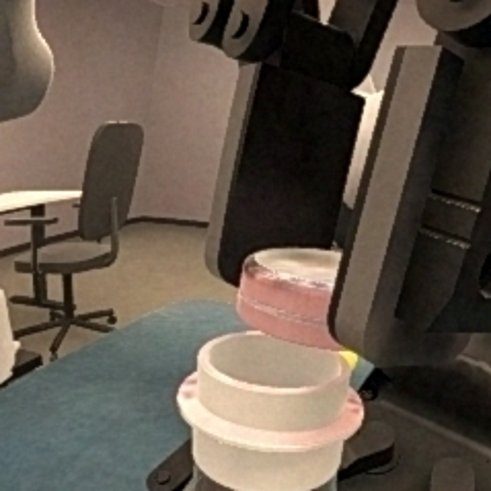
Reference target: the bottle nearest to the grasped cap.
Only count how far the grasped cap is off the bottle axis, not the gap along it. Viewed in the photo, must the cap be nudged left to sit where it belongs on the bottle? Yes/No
Yes
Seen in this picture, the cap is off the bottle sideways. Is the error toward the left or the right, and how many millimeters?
Toward the right, 7.5 mm
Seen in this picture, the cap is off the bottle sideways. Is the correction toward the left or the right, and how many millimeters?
Toward the left, 7.5 mm
